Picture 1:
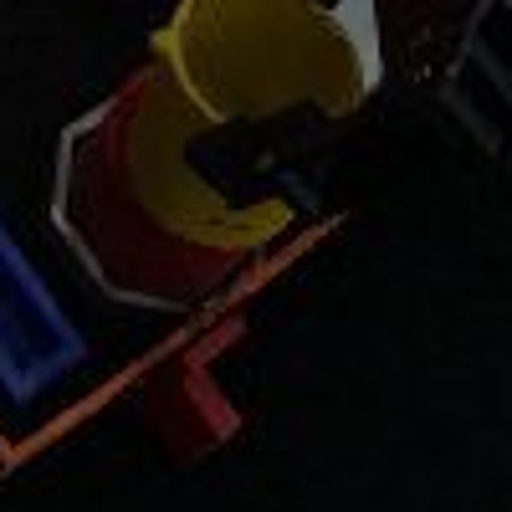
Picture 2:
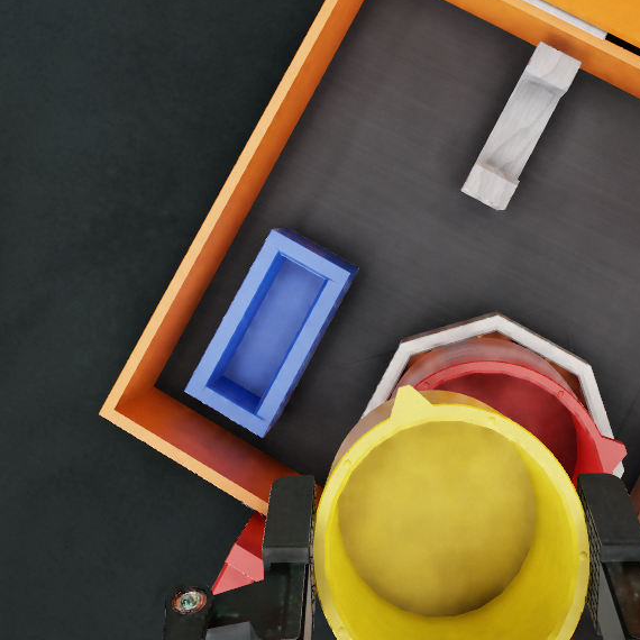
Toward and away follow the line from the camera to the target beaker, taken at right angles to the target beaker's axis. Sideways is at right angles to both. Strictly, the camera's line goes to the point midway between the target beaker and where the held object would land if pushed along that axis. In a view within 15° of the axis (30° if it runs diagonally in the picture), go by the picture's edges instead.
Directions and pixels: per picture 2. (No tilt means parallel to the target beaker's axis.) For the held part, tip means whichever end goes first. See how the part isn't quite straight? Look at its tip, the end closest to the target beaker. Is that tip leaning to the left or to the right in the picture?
Left

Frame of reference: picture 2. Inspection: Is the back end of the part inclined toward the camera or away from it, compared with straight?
The back end is inclined 7.0° toward the camera.

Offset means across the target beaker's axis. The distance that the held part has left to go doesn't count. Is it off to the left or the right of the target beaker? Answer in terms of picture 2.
left

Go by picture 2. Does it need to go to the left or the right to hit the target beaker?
right
